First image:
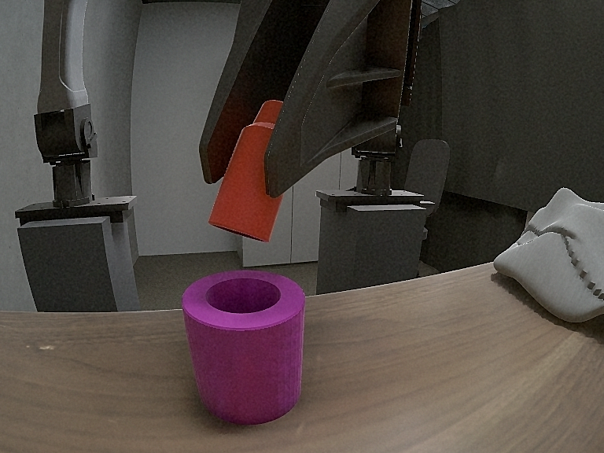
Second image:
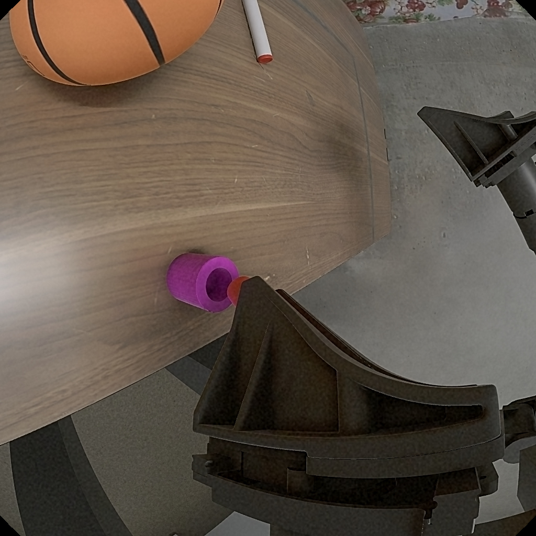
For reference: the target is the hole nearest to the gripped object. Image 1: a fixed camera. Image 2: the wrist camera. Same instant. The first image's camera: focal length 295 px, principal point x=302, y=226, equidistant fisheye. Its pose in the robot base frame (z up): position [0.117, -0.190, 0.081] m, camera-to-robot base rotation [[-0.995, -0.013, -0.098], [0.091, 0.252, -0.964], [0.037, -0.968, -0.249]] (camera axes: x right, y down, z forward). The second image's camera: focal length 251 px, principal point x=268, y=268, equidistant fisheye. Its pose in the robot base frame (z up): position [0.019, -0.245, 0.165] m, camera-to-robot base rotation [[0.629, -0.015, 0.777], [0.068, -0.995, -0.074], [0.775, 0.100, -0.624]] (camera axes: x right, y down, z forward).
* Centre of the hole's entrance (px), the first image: x=243, y=293
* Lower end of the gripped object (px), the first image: x=238, y=233
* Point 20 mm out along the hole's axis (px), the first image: x=241, y=229
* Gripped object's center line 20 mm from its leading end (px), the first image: x=260, y=167
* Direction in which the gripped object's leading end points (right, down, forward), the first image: [-0.28, 0.95, -0.14]
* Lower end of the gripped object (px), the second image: x=240, y=289
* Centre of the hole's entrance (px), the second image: x=219, y=284
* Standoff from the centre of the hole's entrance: 19.0 mm
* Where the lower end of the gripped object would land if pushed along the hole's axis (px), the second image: x=220, y=284
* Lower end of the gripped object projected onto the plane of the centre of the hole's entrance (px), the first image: x=240, y=294
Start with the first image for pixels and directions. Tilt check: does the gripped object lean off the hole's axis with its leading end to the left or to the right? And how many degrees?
Left, 19°
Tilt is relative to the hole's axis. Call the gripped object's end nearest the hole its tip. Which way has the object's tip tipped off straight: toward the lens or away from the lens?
Toward the lens, by 19°.
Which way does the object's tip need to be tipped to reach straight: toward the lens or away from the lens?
Away from the lens, by 19°.
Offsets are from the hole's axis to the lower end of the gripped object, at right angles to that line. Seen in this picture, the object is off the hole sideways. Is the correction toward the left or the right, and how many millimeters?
Toward the right, 0.8 mm
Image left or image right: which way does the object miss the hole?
Image left
